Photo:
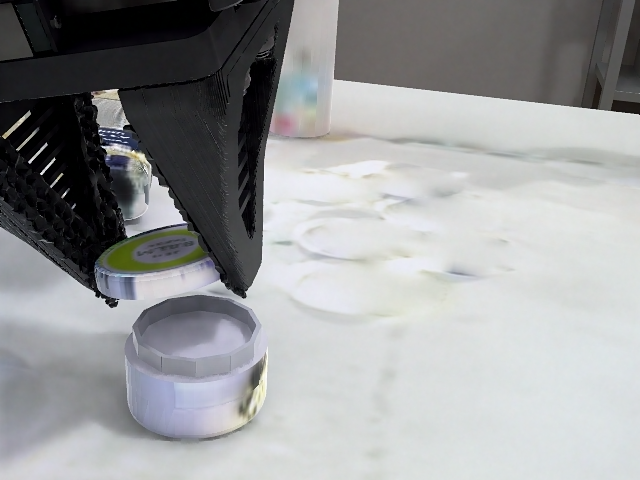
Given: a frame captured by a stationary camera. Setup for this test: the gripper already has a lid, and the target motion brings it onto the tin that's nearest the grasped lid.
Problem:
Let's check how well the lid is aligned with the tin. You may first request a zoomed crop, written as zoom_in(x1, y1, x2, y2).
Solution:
zoom_in(50, 160, 370, 480)
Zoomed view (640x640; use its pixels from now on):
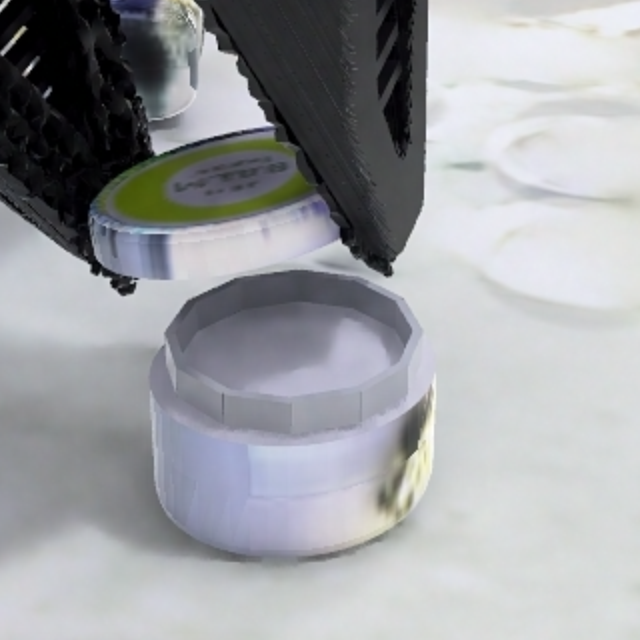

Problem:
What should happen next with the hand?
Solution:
Tilt the lid's tail end 10.4 deg right and 6.1 deg closer to the camera, pivoting on its bottom. Move the lid 6.6 mm right and 11.1 mm closer to the camera. Then guide it straight on.

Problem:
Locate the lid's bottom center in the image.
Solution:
(245, 217)

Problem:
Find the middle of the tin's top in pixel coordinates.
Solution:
(294, 330)

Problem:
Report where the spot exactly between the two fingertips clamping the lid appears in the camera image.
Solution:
(264, 246)

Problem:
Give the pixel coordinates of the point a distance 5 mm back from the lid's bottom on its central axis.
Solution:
(238, 185)

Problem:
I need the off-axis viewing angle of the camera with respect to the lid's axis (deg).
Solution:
69.5

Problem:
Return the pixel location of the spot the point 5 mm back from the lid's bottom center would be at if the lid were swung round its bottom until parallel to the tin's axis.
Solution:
(245, 185)

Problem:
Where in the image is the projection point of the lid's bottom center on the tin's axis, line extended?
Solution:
(294, 253)

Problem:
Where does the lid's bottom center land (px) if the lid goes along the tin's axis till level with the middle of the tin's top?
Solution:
(247, 292)
